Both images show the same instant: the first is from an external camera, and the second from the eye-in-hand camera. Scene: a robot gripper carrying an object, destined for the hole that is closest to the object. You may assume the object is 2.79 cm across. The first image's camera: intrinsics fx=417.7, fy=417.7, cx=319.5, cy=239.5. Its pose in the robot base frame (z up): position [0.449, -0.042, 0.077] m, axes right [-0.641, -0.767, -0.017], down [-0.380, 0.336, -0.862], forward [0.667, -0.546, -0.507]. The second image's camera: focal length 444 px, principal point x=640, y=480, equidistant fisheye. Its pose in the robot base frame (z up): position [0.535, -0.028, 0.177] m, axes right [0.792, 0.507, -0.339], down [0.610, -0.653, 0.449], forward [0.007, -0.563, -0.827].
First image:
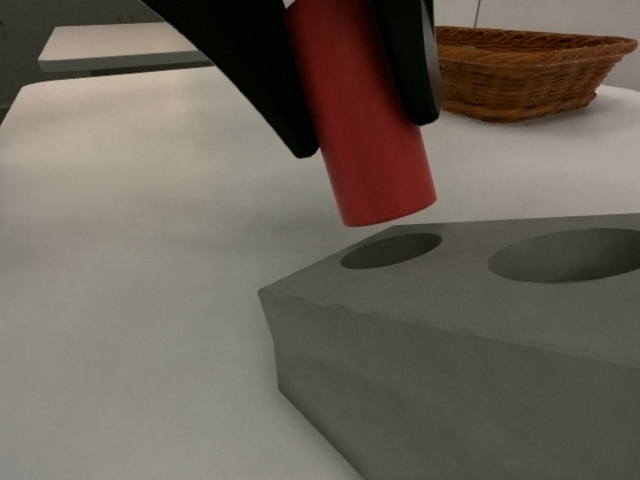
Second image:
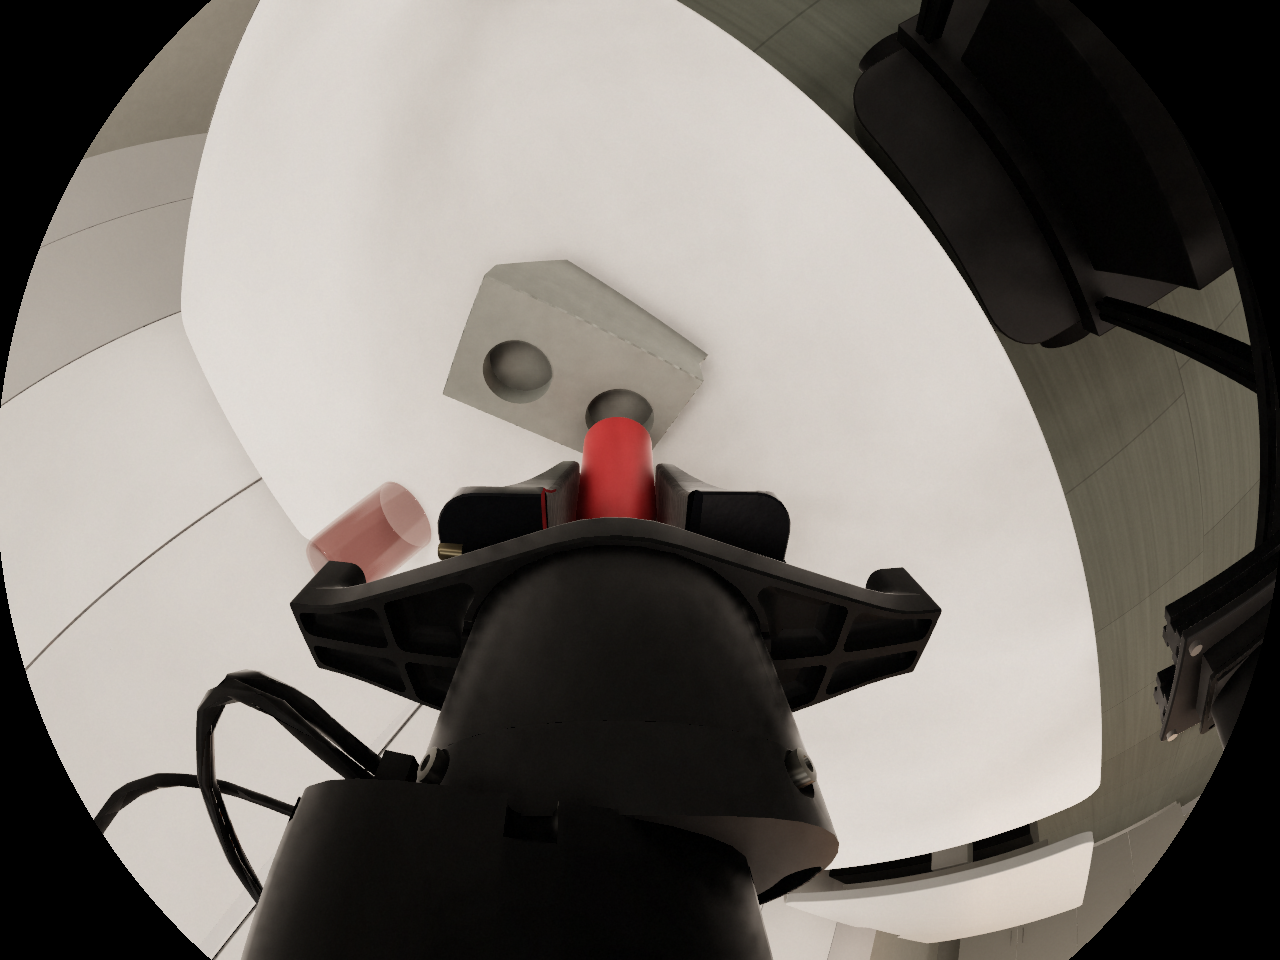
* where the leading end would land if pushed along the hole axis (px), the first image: x=396, y=242
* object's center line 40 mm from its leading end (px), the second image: x=616, y=513
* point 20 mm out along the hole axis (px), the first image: x=371, y=180
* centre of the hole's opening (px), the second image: x=619, y=418
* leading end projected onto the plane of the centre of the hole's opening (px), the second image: x=618, y=431
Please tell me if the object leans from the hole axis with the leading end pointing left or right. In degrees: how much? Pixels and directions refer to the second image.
left, 1°
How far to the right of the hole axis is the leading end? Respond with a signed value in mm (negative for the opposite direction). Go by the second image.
-0.3
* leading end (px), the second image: x=617, y=444
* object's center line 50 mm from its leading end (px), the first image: x=340, y=33
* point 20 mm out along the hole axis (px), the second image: x=618, y=447
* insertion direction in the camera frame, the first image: [0.28, 0.94, 0.19]
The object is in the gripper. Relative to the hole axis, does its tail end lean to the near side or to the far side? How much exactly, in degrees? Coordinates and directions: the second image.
0°
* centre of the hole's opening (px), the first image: x=389, y=249
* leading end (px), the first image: x=389, y=212
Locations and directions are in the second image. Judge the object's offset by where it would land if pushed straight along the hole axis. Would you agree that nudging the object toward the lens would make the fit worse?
No
